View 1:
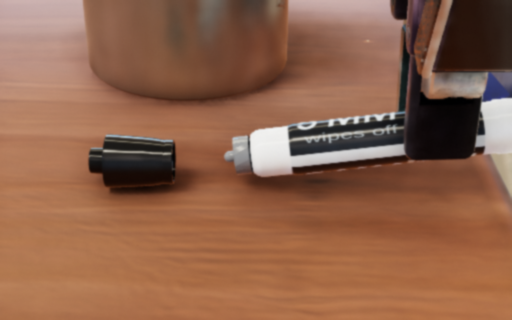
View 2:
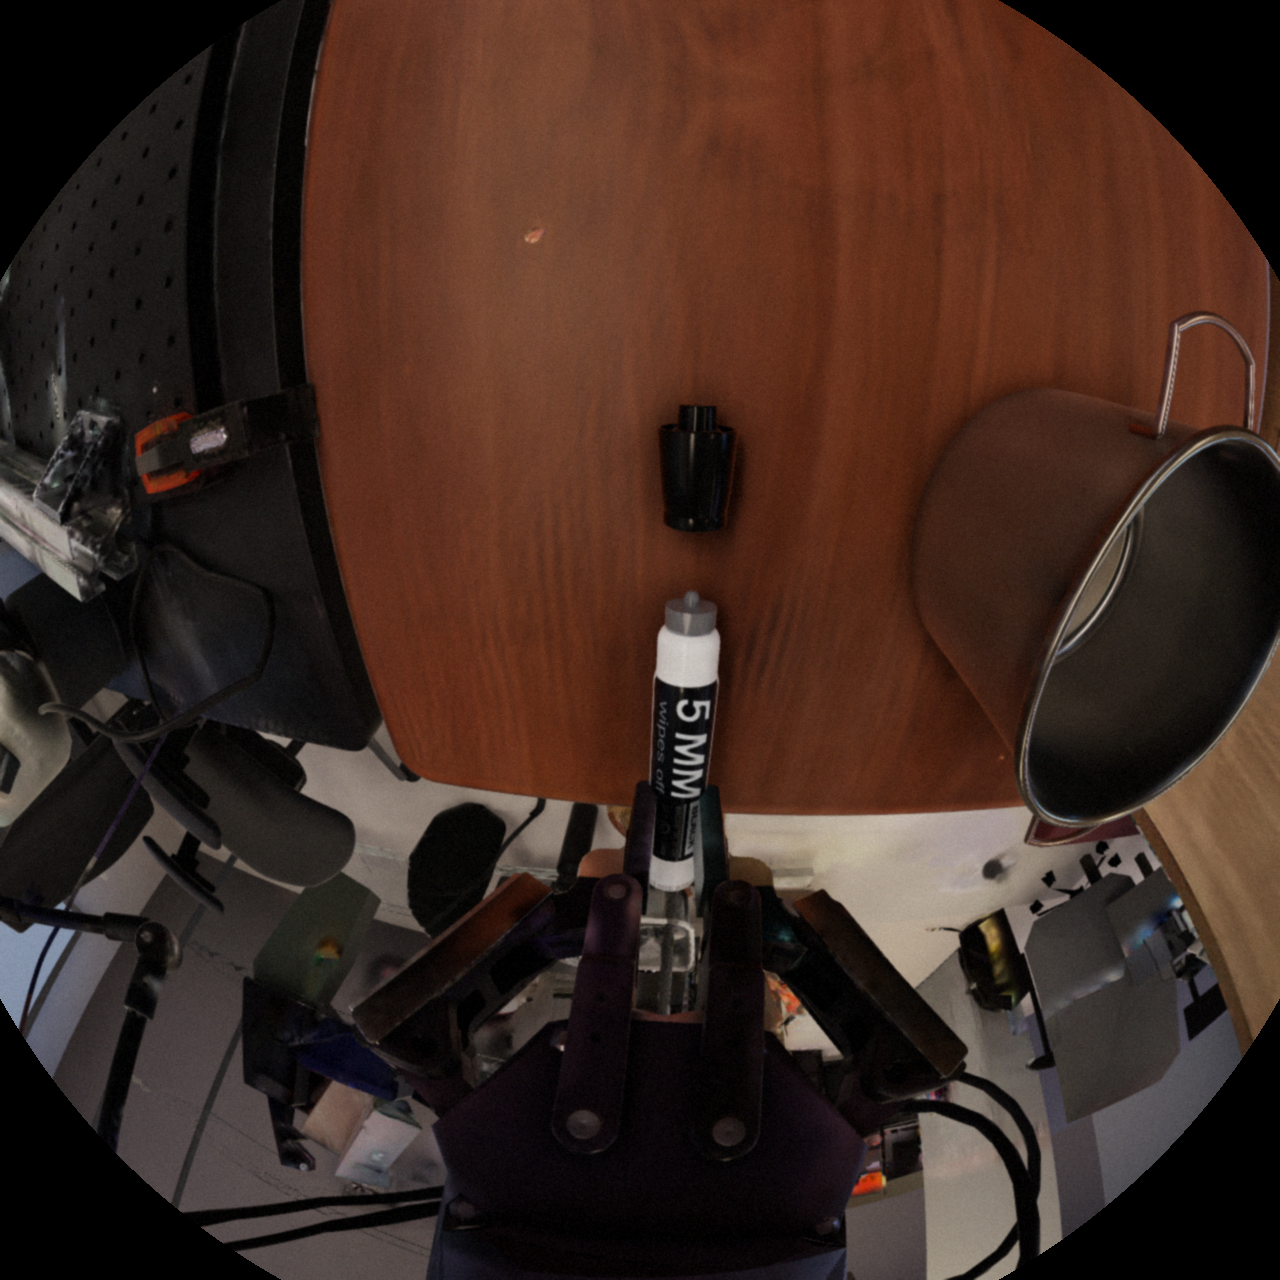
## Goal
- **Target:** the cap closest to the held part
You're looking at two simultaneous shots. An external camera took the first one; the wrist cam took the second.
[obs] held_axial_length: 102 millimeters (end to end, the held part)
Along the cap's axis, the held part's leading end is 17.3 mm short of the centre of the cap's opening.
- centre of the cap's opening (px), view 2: (694, 522)
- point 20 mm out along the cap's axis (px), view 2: (691, 596)
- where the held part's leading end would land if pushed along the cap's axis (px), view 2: (694, 525)
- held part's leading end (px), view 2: (692, 590)
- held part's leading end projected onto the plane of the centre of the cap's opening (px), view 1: (173, 156)
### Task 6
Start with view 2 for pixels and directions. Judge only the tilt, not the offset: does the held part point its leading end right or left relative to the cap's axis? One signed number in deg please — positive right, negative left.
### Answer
0.8
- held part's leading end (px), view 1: (224, 157)
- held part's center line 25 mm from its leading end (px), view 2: (686, 679)
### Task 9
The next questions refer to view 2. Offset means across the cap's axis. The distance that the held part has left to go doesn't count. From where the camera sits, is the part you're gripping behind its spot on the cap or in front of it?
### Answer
In front
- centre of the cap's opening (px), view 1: (173, 161)
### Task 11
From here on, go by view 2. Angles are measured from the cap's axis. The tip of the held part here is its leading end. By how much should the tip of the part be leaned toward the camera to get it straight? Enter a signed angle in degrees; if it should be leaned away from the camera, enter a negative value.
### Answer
9.2°
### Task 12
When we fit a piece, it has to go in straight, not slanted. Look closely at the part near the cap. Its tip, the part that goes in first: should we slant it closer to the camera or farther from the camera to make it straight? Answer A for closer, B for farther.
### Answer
A
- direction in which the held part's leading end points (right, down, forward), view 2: [0.02, -0.92, -0.38]
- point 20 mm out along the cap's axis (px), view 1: (231, 162)
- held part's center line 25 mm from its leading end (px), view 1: (296, 149)
